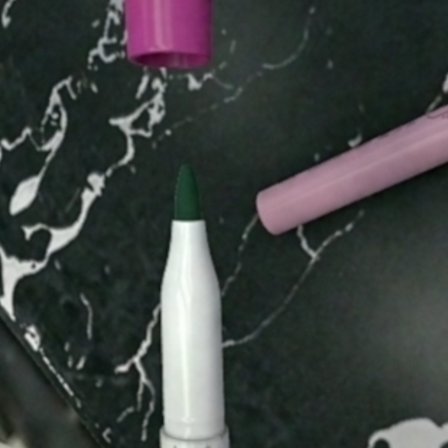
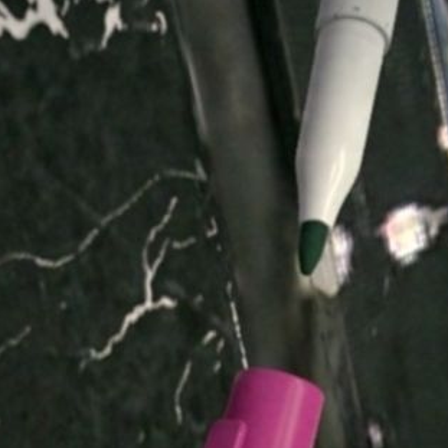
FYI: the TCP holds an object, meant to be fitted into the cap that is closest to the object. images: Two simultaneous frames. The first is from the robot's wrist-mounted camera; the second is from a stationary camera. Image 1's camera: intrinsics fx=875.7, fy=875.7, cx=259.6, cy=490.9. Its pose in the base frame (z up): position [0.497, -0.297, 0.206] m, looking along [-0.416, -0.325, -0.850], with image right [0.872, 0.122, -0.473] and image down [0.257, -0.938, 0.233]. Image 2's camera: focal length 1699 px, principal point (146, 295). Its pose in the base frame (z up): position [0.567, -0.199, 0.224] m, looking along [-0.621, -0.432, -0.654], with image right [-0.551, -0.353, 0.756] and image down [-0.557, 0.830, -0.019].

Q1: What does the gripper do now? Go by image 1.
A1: Swing the object's rear end 9° towards the camera, pivoting on its leading end. Shift the object 4.1 mm away from the camera. Then push it straight in.
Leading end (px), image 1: (186, 164)
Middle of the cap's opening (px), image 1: (170, 60)
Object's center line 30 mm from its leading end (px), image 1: (193, 388)
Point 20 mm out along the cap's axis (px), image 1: (176, 223)
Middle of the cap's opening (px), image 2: (279, 386)
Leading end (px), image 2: (305, 275)
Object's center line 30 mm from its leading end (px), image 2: (344, 77)
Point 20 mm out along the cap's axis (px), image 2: (317, 237)
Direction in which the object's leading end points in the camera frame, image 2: [-0.21, 0.85, -0.48]
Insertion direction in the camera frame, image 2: [-0.26, 0.90, -0.35]
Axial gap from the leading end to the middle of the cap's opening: 12.9 mm
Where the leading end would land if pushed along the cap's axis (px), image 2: (280, 374)
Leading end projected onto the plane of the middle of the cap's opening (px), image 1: (183, 53)
